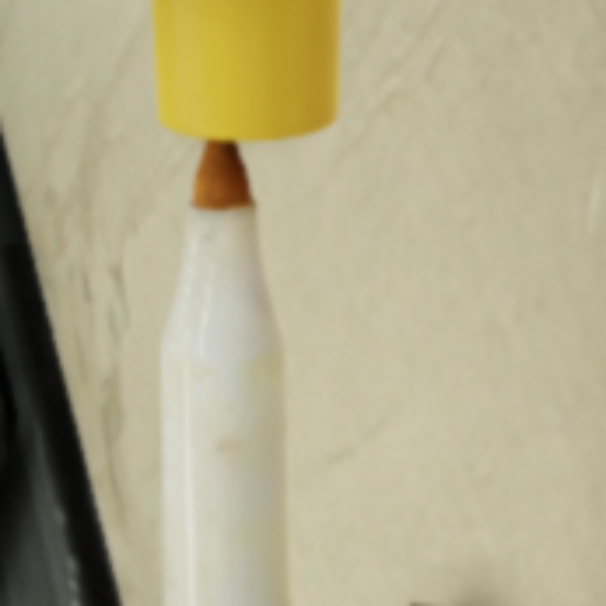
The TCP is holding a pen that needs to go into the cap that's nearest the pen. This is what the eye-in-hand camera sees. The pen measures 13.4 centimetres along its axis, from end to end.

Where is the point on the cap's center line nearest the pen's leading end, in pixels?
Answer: (248,123)
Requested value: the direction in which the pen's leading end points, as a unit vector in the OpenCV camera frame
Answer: [-0.01, -0.90, -0.43]
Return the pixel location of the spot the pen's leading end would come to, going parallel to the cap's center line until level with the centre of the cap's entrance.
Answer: (221,120)
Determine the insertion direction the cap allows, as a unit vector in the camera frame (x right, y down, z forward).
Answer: [-0.02, -0.88, -0.48]
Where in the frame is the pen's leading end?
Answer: (221,127)
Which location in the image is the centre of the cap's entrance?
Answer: (248,116)
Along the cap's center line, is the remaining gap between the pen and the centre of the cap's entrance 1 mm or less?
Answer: yes
